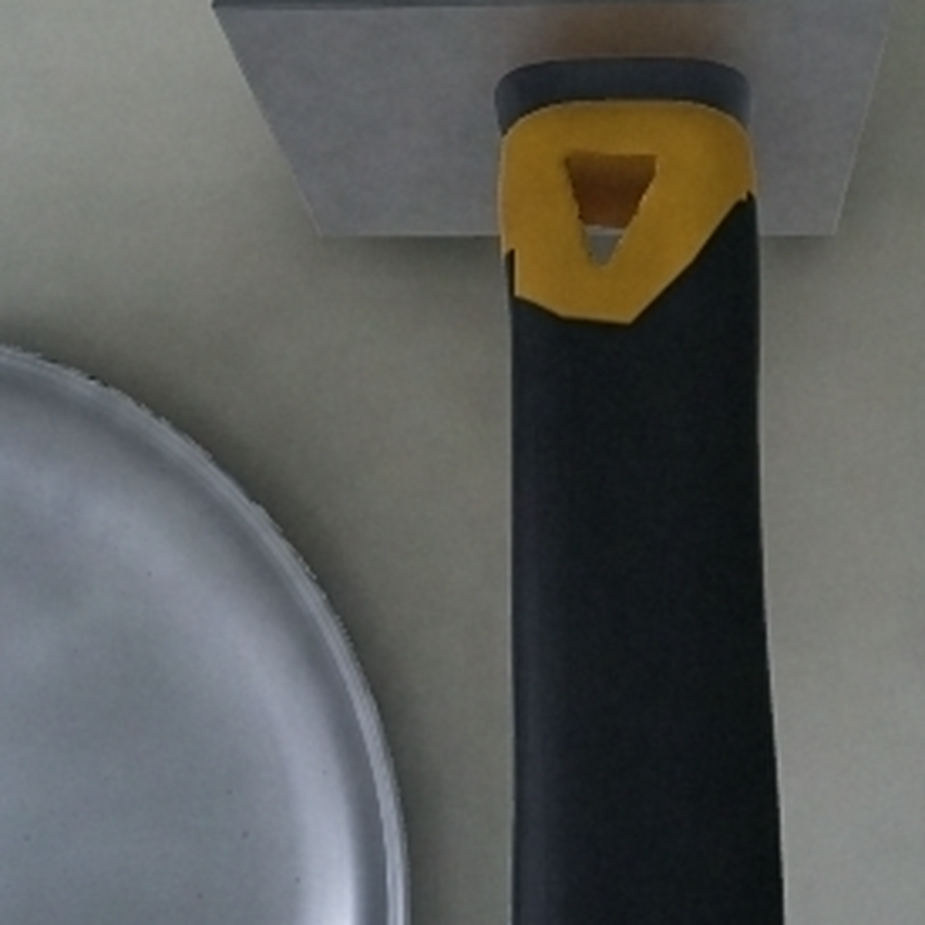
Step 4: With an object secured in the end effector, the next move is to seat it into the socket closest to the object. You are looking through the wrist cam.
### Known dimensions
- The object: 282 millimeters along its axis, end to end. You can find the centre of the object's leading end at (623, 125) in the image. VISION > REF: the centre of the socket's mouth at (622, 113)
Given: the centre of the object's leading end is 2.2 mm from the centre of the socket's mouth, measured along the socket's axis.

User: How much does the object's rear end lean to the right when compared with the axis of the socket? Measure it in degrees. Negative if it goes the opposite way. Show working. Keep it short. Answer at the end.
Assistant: Leading end at (623, 125)
50 mm back along its center line: (626, 475)
If it were straight, that would be at (621, 464)
The difference has a component of 5.7 px to the right
At about 8.23 px/mm, that's 5.7 / 8.23 = 0.7 mm
Its rear end leans asin(0.7 / 50) = 1° that way, so its leading end points to the left
Answer: +1
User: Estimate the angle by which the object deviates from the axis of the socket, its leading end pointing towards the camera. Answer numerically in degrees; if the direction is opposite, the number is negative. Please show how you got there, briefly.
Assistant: If it were straight, the object would be seen about 54° from end-on
It's seen about 60° from end-on
Its rear end leans 60 - 54 = 6° further from the camera, so its leading end points nearer to the camera
Answer: +6
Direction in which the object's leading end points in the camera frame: [0.03, -0.90, 0.44]
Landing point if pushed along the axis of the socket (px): (623, 112)
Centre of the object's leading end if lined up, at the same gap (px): (622, 126)
